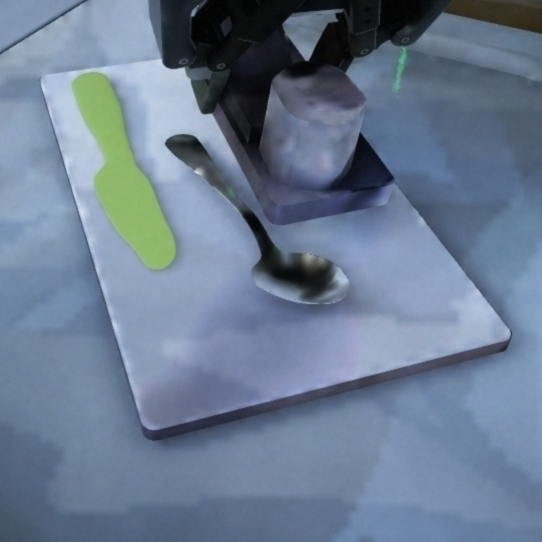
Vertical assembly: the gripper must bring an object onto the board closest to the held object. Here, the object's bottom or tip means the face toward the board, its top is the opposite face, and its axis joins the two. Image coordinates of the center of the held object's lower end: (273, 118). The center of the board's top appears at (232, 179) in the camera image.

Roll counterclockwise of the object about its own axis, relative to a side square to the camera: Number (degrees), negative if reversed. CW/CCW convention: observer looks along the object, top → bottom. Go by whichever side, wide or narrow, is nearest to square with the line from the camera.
28
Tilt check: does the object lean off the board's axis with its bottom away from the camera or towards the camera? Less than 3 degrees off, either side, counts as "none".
away
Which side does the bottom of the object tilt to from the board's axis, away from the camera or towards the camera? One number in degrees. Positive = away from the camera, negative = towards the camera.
4
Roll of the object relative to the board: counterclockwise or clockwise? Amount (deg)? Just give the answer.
counterclockwise, 1 degree
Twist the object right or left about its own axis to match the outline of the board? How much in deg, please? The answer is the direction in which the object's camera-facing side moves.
left, 1 degree
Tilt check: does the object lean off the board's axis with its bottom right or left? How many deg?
left, 6 degrees
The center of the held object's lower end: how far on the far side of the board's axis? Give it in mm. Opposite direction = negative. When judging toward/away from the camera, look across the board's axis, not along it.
6.1
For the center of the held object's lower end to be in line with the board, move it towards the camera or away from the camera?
towards
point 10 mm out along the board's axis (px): (233, 162)
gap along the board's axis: 32.6 mm
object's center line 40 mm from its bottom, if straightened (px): (278, 42)
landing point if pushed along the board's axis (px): (269, 173)
